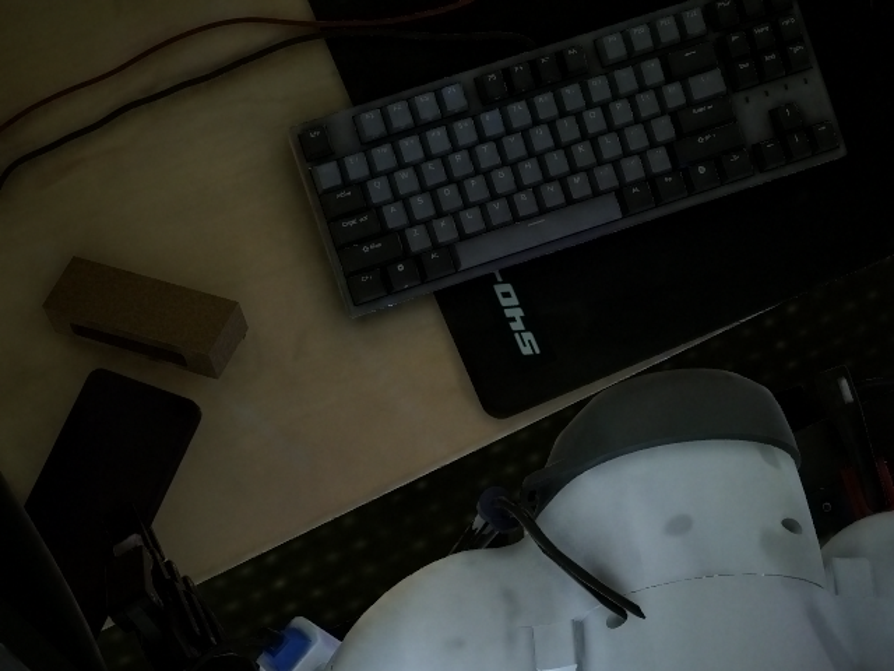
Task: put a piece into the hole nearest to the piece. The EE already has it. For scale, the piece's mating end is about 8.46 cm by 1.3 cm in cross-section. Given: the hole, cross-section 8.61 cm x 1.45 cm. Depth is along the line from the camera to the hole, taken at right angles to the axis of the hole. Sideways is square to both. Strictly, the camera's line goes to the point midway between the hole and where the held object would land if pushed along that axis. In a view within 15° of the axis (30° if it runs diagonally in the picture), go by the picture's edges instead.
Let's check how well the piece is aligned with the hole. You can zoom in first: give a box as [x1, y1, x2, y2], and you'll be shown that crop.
[20, 290, 390, 660]
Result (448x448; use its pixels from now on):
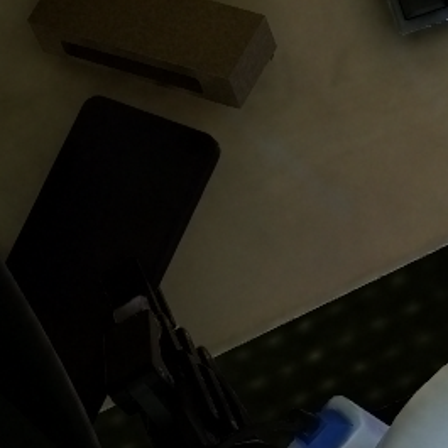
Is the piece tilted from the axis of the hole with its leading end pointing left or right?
left
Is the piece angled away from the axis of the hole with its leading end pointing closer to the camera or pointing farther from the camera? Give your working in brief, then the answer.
If it were straight, the piece would be seen about 65° from end-on
It's seen about 80° from end-on
Its back end leans 80 - 65 = 15° farther from the camera, so its leading end points closer to the camera
Answer: closer
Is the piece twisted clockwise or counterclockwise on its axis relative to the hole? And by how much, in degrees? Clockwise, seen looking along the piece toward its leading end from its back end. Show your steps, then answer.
Across its leading end, its midline runs from (98, 95) to (217, 137)
Matched to the hole, that would run from (97, 94) to (217, 138)
So it's rolled about 1° counterclockwise
Answer: 1° counterclockwise
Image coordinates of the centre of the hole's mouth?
(131, 66)
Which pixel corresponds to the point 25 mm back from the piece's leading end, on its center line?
(136, 158)
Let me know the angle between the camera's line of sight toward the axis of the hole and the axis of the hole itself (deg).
65
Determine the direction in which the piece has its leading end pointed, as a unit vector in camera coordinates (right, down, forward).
[0.40, -0.89, 0.23]
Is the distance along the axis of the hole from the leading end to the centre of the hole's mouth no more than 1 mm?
no
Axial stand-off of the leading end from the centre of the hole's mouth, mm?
18.0 mm
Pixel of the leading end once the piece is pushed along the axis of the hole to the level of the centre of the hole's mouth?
(172, 89)
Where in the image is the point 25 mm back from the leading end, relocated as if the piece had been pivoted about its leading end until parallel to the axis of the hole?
(134, 153)
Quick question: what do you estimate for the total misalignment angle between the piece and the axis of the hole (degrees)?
16
